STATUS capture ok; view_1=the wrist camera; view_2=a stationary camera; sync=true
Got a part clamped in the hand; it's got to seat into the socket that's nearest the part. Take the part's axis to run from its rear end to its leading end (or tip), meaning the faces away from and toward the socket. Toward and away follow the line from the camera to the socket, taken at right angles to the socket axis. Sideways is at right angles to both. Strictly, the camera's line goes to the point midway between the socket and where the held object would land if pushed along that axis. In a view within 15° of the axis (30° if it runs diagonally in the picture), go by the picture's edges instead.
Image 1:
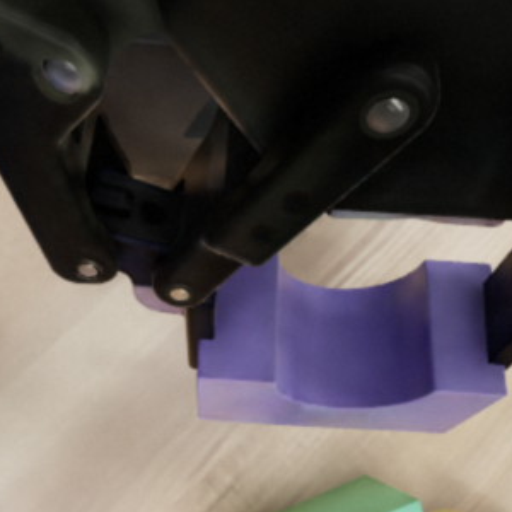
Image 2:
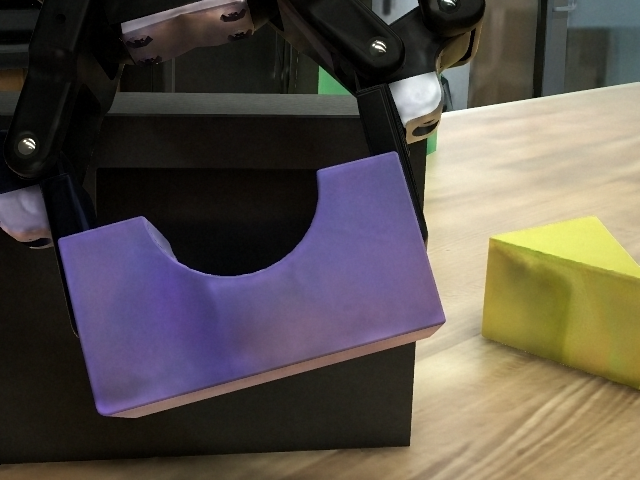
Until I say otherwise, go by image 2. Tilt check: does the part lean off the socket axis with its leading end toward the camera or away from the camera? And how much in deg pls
26° away
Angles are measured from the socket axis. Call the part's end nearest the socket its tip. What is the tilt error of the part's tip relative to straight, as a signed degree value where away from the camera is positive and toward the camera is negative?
+26°
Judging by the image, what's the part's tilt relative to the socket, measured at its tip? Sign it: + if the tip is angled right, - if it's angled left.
2°
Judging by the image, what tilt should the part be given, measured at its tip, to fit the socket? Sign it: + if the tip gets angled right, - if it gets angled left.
-2°
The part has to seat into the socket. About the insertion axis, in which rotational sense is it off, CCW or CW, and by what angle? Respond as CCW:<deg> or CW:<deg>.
CCW:15
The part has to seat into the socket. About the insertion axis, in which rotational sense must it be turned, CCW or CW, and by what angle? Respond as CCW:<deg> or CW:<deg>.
CW:15
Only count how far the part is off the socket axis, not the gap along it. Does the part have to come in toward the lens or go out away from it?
in
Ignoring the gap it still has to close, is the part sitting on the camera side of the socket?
No
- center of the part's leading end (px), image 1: [331, 289]
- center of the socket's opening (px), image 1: [332, 120]
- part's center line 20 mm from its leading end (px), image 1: [331, 352]
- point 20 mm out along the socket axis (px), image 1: [332, 195]
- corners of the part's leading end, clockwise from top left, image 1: [203, 245], [493, 261], [435, 325], [204, 312]
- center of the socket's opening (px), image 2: [234, 238]
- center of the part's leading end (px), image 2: [260, 299]
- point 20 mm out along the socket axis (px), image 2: [242, 257]
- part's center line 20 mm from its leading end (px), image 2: [253, 290]
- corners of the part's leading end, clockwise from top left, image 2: [90, 262], [388, 181], [432, 336], [128, 420]
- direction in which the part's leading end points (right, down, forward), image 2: [0.03, 0.15, 0.99]
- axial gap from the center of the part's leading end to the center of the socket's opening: 0.0462 m
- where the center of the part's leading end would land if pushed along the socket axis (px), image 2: [239, 250]
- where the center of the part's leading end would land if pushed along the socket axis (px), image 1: [330, 125]
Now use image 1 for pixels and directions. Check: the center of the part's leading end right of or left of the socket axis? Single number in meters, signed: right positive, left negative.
-0.0003
